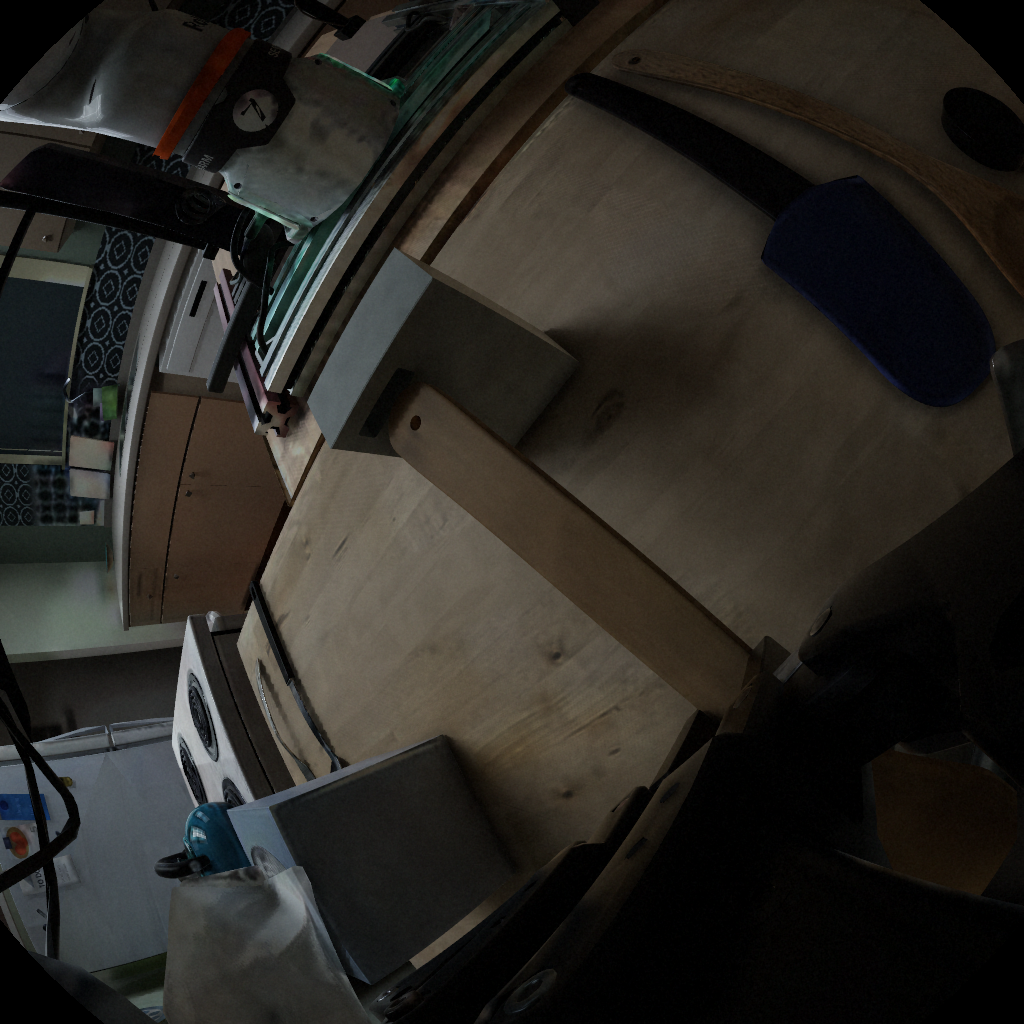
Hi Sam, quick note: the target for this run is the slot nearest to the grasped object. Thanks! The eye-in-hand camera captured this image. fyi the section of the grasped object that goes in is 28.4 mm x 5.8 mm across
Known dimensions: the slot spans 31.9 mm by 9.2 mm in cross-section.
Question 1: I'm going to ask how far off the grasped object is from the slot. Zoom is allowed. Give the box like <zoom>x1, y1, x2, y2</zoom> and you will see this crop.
<zoom>250, 340, 610, 700</zoom>
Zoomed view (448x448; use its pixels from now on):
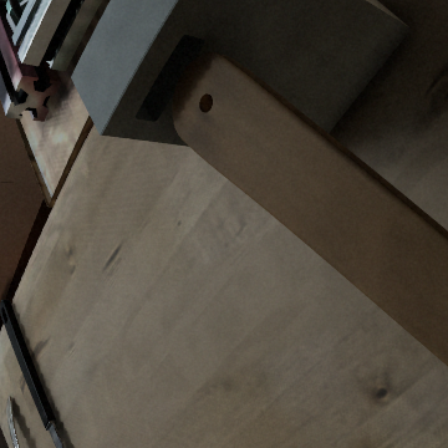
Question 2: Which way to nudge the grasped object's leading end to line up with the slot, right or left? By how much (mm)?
3.7 mm left
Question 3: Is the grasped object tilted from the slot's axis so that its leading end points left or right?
left
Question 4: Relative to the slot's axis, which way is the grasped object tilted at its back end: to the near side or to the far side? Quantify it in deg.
3 degrees to the near side
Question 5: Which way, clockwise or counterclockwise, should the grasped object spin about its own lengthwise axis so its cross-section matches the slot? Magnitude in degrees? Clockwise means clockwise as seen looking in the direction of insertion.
1 degree clockwise
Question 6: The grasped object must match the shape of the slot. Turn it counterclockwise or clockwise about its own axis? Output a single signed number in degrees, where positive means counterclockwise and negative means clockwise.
-1
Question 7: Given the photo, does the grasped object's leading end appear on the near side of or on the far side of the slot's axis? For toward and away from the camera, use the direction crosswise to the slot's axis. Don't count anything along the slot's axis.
far side
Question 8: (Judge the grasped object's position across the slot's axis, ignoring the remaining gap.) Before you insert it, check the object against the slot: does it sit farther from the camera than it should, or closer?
Farther
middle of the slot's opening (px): (169, 79)
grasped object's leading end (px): (185, 81)
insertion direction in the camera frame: [-0.57, -0.71, 0.42]
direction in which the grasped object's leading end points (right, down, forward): [-0.68, -0.58, 0.45]
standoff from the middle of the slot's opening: 0.8 mm
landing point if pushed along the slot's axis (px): (184, 79)
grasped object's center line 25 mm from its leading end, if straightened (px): (222, 132)
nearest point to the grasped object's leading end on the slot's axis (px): (170, 81)
